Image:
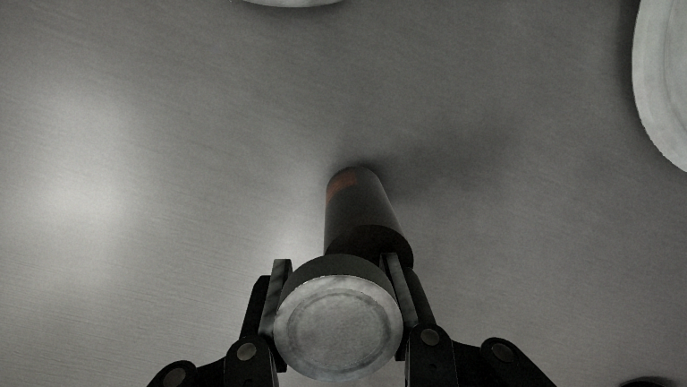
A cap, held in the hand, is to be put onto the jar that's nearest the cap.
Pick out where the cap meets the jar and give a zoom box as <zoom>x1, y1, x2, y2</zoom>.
<zoom>170, 97, 460, 387</zoom>
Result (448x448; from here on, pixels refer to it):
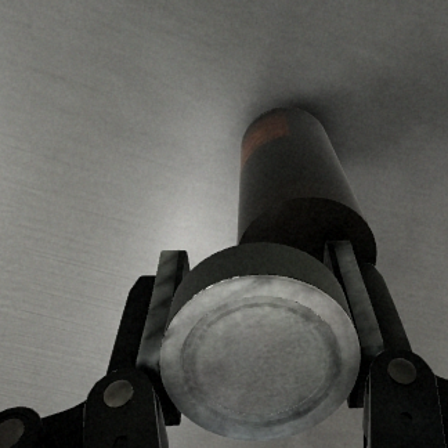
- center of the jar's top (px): (307, 260)
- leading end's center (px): (259, 322)
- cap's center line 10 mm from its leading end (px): (260, 354)
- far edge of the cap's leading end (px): (269, 392)
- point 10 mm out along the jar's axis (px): (311, 282)
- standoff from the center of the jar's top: 27 mm
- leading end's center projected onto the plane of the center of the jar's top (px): (257, 252)

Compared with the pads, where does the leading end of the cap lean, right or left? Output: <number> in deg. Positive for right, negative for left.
1

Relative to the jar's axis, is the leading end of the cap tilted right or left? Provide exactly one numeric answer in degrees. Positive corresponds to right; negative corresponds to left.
0

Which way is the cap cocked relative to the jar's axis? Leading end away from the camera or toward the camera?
away

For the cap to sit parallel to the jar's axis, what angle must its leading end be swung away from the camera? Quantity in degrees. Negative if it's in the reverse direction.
-3

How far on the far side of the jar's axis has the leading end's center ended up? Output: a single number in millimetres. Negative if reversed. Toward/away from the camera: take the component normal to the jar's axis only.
-5

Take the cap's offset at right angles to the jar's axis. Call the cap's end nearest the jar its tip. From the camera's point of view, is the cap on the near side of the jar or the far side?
The near side.
